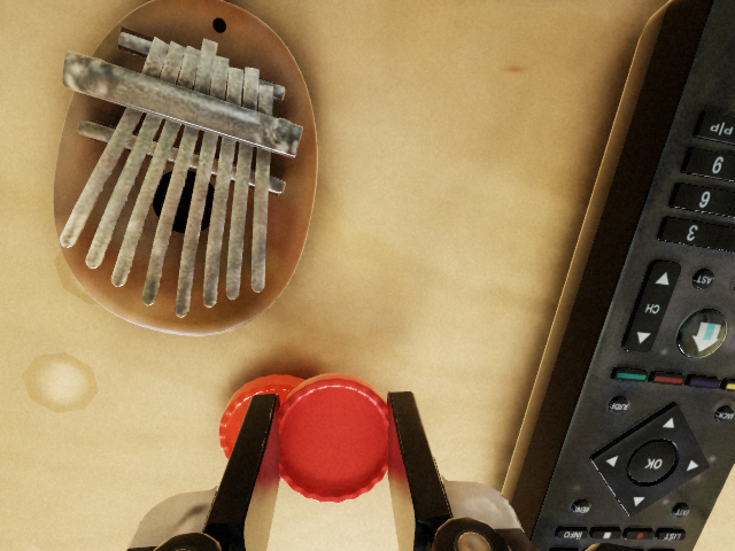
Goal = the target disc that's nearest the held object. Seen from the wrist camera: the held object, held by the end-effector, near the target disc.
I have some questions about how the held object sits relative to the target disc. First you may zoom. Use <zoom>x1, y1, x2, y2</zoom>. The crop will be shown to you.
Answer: <zoom>160, 111, 600, 551</zoom>
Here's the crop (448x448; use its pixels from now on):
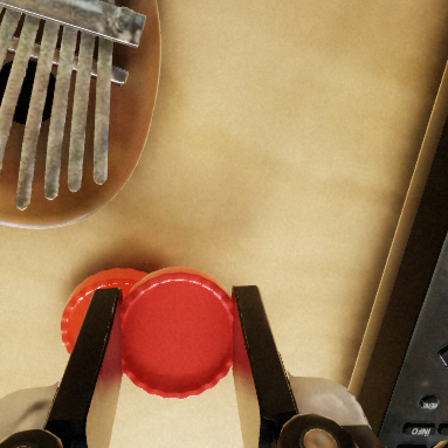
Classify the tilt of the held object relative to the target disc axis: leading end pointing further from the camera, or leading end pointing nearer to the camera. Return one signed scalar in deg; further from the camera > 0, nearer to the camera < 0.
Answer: 13
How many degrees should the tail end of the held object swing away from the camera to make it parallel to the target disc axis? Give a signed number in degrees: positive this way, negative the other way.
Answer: 13
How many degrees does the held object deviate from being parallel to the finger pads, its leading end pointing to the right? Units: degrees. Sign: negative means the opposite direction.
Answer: 0
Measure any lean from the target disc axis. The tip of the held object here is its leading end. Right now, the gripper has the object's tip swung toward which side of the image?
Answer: Right
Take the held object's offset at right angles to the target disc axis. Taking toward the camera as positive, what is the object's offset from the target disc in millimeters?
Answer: 6.8 mm
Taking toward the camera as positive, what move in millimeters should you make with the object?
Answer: -6.8 mm
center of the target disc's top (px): (119, 329)
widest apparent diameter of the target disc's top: 117 px
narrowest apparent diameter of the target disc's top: 97 px
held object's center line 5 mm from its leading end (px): (177, 334)
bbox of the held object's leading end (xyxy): [116, 265, 238, 385]
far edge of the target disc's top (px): (117, 376)
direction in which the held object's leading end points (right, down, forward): [-0.07, -0.04, 1.00]
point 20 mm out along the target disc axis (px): (109, 387)
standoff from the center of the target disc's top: 7.4 mm
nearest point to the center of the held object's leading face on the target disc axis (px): (116, 348)
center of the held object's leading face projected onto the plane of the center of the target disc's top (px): (177, 308)
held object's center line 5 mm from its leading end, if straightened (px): (178, 339)
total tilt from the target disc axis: 14°
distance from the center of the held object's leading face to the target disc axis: 17.1 mm
